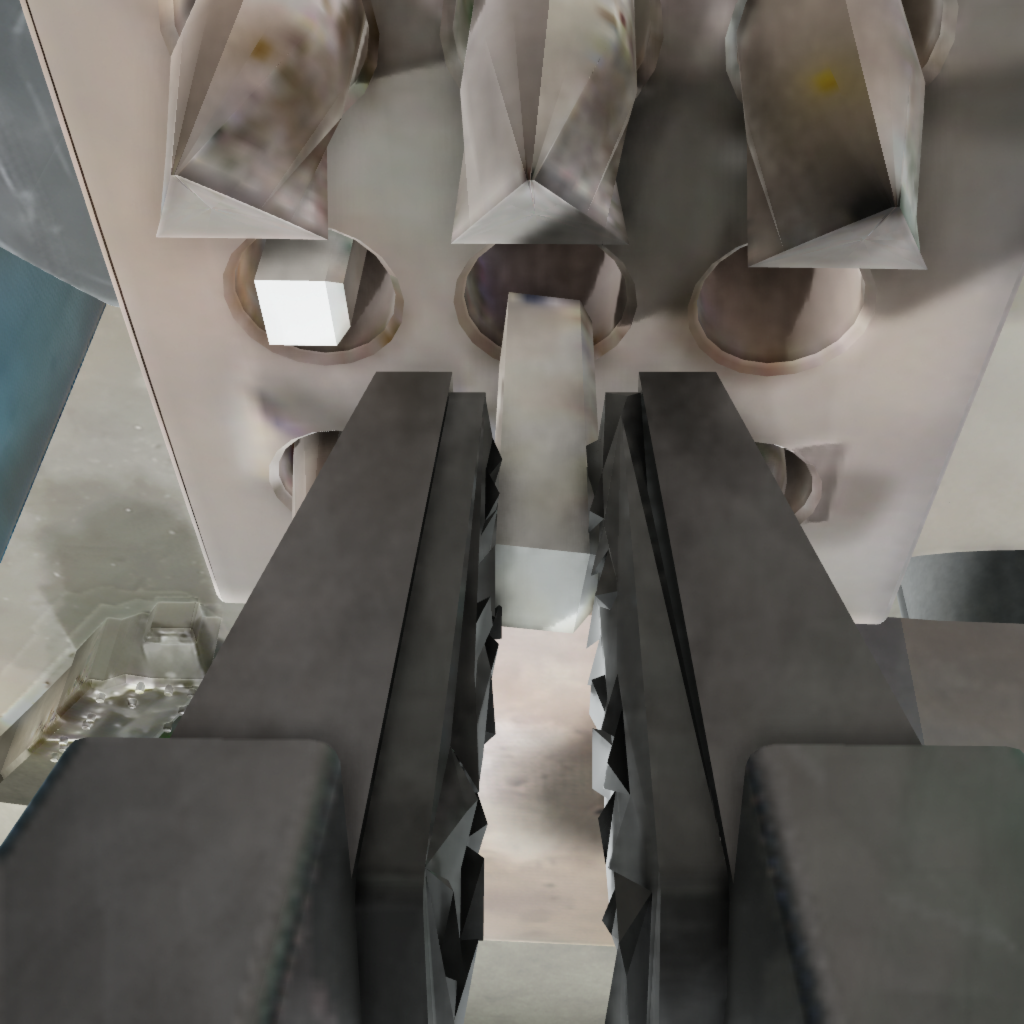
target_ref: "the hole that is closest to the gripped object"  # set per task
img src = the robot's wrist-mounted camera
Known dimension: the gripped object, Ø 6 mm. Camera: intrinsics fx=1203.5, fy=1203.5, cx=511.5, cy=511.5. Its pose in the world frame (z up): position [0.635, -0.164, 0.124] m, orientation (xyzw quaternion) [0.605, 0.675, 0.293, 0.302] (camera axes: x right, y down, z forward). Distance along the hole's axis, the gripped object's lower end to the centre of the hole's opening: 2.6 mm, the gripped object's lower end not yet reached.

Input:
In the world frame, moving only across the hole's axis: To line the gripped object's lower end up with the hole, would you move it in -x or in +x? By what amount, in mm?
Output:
1 mm -x
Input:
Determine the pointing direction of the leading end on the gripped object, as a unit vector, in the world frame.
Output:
[0.18, -0.01, -0.98]
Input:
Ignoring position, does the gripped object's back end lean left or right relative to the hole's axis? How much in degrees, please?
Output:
1° right
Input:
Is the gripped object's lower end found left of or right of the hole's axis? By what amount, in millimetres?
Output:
0 mm
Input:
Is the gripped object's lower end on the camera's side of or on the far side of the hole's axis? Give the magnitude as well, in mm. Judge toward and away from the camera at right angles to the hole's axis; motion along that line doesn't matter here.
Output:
1 mm to the far side
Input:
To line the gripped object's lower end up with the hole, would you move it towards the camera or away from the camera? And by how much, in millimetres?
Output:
1 mm towards
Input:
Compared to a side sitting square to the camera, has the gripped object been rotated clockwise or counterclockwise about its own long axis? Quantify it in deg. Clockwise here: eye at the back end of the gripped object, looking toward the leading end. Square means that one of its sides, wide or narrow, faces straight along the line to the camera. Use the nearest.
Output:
7° clockwise
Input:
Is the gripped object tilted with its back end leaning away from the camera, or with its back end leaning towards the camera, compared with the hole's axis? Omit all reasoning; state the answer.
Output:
Towards
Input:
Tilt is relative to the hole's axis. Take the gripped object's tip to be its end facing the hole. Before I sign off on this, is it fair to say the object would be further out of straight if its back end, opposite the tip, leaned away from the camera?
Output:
No
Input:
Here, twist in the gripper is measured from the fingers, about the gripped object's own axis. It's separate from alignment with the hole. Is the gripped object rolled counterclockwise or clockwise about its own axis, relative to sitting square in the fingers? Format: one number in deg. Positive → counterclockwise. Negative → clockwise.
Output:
-7
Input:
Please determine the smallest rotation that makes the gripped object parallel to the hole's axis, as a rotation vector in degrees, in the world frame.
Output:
[1, 10, 0]
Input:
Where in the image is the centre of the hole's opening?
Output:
(545, 304)
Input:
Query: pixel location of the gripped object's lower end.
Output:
(545, 333)
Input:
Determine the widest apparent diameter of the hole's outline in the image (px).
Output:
164
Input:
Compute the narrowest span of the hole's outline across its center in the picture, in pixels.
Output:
128
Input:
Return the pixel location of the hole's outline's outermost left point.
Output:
(462, 300)
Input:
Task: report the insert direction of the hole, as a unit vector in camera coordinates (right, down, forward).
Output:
[0.05, -0.76, 0.65]
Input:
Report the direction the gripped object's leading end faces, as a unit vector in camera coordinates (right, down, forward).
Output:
[0.02, -0.64, 0.77]
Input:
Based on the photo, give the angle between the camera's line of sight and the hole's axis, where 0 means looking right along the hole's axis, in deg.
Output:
40
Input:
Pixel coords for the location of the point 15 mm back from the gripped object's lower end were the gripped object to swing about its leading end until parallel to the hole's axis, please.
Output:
(537, 491)
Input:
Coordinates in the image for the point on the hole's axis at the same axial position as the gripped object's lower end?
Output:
(543, 328)
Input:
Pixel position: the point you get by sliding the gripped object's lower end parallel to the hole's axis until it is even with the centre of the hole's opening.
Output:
(547, 309)
